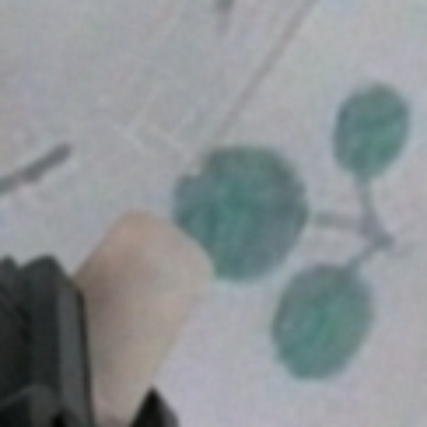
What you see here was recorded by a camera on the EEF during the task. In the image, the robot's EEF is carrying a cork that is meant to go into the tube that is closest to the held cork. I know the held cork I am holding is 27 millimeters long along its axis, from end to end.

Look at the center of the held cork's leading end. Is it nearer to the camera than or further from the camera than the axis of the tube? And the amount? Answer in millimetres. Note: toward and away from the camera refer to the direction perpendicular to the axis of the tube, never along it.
Unclear from this view: somewhere between 14.0 mm nearer and 1.0 mm nearer. I'd look again from closer, or from another side.
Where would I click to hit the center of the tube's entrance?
(146, 141)
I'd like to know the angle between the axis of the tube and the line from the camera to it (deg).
79°
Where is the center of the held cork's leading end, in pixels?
(167, 244)
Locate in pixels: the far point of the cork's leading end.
(154, 260)
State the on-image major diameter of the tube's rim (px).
111 px
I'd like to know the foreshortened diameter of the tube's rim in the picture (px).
21 px
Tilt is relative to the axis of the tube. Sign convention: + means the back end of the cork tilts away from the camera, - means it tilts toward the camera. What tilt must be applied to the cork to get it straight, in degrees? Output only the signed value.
+16
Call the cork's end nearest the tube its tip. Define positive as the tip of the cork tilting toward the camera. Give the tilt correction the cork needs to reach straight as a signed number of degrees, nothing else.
16
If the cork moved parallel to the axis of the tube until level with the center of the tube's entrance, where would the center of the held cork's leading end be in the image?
(216, 172)
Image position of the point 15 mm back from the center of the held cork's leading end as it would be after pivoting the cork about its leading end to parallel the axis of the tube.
(109, 329)
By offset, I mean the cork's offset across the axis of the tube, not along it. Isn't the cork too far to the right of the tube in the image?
Yes
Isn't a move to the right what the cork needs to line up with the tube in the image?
No
